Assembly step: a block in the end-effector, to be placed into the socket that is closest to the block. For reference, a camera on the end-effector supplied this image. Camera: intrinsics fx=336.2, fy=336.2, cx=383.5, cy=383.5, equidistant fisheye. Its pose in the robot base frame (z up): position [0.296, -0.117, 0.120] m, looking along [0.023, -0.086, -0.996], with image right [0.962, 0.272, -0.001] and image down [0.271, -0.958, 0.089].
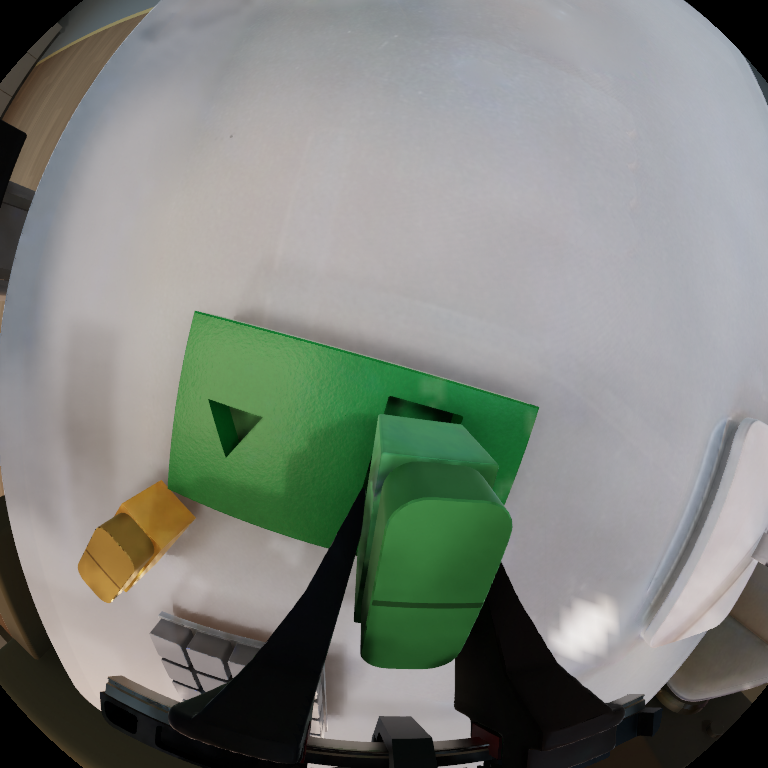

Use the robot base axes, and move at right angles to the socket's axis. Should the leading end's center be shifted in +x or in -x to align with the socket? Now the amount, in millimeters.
-x, 0.6 mm
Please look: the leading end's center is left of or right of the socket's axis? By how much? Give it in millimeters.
left, 0.4 mm
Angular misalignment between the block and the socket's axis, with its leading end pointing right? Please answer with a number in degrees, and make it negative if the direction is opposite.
-1.3
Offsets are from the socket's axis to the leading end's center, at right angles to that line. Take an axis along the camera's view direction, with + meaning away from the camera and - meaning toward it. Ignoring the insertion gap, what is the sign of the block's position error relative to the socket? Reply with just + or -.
+
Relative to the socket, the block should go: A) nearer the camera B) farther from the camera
A
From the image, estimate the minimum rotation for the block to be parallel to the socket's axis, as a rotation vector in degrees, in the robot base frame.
[-3, -3, 0]
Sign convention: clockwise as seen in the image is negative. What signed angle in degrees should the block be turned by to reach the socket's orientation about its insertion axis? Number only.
-7.3
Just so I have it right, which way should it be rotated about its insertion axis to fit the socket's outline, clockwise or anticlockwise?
Clockwise
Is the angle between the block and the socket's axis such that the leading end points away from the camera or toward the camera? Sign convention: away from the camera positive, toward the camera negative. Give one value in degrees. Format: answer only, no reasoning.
-4.4
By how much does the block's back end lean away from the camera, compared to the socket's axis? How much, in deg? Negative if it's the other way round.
4.4
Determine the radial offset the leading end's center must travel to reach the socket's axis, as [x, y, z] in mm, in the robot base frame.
[-0.6, 2.3, 0.0]
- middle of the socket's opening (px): (404,477)
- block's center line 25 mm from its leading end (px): (414,533)
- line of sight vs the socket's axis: 21.3 degrees
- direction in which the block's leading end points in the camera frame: [-0.03, -0.16, 0.99]
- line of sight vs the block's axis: 29.0 degrees
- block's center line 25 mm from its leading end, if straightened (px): (411,528)
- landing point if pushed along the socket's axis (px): (404,482)
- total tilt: 4.6 degrees
